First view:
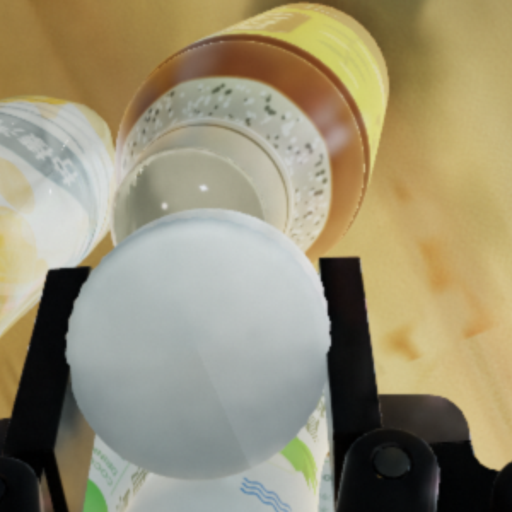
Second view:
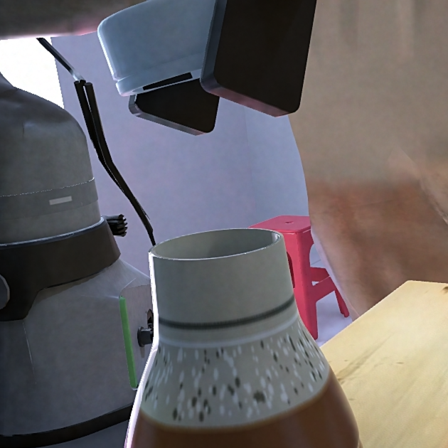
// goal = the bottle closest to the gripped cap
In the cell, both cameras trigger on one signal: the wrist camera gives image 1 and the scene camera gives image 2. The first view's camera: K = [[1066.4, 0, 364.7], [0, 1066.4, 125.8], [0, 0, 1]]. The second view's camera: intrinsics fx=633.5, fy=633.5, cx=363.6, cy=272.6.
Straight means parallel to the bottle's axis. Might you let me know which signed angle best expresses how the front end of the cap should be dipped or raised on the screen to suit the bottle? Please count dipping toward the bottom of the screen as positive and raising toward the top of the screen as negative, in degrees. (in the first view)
-10°
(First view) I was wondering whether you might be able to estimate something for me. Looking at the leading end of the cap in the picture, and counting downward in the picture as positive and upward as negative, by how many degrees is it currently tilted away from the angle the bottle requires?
+10°
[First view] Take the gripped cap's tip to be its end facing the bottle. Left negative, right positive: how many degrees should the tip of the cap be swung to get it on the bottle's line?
6°
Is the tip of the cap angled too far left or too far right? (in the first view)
Too far left
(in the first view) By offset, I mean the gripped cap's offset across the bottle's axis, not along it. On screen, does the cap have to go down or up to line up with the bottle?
Up
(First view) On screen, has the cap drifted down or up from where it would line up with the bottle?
Down
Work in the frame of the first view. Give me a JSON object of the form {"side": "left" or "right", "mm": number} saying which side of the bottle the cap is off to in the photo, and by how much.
{"side": "right", "mm": 11.4}
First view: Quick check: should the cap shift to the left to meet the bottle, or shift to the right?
It should shift to the left.
